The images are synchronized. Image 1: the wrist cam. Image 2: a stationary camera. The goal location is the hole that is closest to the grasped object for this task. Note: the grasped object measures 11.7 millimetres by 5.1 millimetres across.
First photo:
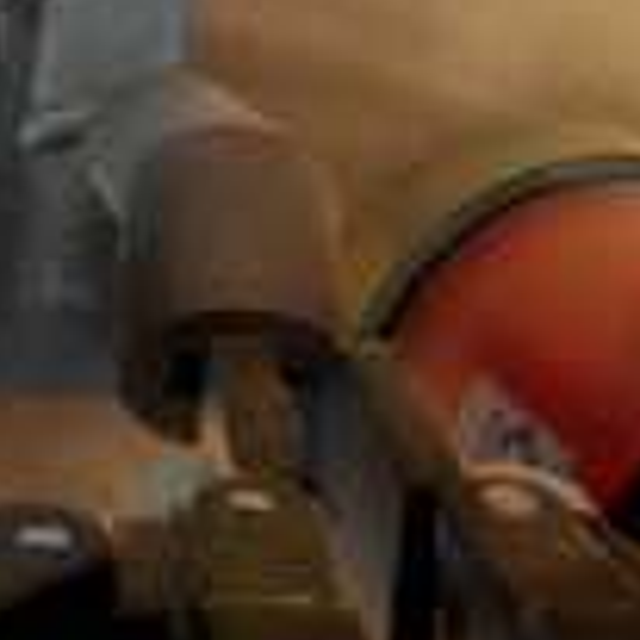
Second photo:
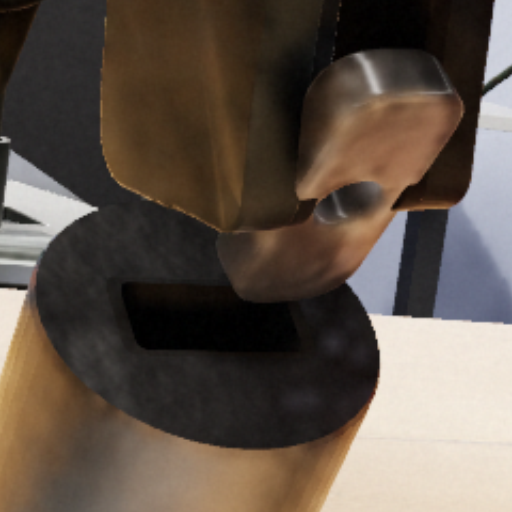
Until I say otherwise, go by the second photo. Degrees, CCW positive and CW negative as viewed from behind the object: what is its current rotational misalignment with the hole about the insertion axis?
12.0°
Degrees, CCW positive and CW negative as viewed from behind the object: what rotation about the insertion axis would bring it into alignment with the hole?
-12.0°
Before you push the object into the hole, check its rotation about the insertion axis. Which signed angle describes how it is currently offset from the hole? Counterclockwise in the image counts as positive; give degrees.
+12.0°
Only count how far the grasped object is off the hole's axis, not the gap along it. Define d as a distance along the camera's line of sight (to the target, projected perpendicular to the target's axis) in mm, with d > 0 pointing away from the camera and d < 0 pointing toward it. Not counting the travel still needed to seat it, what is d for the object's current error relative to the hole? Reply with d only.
4.4
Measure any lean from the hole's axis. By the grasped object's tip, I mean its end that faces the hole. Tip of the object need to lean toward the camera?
Yes
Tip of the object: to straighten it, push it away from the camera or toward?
Toward
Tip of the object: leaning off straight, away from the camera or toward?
Away
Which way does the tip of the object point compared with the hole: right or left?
Left
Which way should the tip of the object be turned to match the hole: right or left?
Right
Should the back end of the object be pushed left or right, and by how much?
Left, 7.9°
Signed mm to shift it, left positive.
3.3 mm
